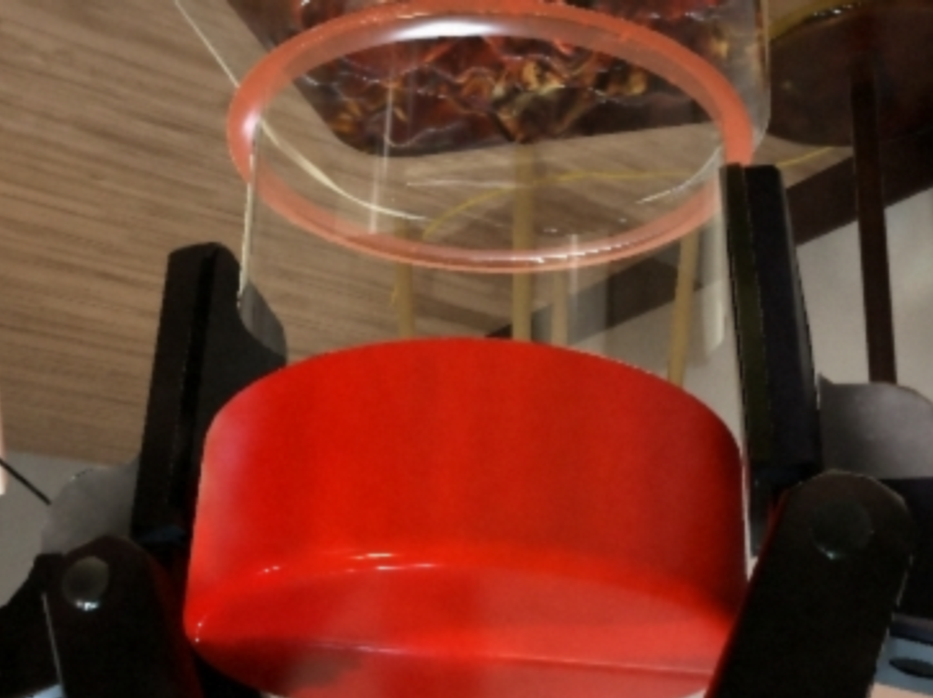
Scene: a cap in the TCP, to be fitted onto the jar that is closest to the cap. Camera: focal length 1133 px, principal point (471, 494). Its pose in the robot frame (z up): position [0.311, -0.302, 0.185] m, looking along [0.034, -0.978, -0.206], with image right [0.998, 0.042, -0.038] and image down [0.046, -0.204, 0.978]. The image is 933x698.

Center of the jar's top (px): (488, 174)
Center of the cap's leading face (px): (472, 479)
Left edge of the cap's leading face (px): (209, 470)
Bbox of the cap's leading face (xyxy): [206, 334, 740, 574]
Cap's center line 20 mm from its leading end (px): (466, 661)
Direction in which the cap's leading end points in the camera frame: [0.03, -0.91, 0.42]
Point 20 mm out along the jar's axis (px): (482, 350)
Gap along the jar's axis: 32.7 mm
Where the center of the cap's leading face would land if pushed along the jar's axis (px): (483, 195)

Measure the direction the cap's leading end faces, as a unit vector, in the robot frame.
[0.00, -0.23, -0.97]

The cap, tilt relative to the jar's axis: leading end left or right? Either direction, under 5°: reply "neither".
neither

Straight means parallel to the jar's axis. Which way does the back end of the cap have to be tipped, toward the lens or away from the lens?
Away from the lens

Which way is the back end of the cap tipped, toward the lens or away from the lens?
Toward the lens

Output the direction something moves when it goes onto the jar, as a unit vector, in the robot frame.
[0.00, 0.00, -1.00]

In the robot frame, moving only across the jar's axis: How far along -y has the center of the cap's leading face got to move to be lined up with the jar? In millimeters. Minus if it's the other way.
-4.9

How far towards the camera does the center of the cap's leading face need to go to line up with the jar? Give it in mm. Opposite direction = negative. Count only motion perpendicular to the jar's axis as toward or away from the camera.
4.9

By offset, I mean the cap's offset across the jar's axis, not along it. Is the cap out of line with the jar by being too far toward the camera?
No

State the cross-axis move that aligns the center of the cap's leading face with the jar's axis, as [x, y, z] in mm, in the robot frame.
[0.3, 4.9, 0.0]
